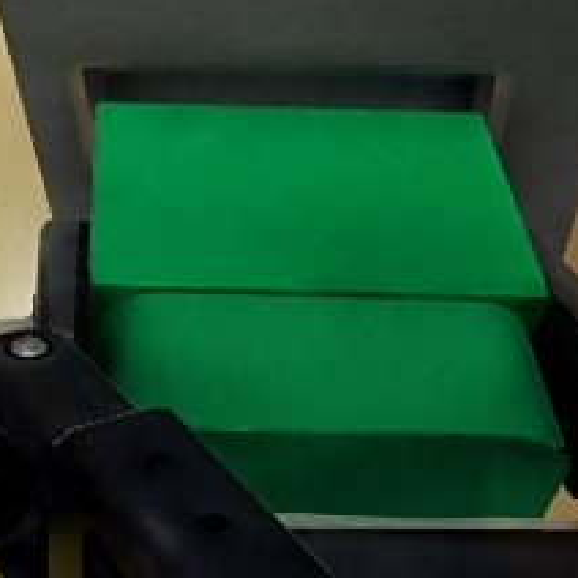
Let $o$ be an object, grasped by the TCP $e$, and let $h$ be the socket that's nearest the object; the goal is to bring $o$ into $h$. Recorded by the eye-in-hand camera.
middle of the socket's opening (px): [282, 142]
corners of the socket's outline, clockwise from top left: [80, 67], [497, 73], [470, 212], [106, 198]
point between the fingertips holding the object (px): [284, 273]
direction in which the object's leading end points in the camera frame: [0.02, -0.63, 0.77]
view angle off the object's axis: 45°
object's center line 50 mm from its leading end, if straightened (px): [266, 452]
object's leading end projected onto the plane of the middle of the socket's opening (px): [279, 143]

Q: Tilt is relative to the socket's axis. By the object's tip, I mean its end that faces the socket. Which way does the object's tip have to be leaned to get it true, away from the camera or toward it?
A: Toward

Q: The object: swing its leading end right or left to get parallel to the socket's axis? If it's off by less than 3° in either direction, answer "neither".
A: right

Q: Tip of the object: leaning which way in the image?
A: Left

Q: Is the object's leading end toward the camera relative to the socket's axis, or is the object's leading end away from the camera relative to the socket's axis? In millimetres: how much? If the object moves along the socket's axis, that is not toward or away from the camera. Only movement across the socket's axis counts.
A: away, 0.3 mm

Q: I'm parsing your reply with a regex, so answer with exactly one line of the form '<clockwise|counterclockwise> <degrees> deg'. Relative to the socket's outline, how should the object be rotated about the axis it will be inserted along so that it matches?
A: counterclockwise 8 deg

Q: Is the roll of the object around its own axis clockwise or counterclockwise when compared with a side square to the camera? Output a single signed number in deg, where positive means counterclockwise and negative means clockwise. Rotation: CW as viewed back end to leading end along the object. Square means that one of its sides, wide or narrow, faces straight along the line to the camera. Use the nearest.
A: -13
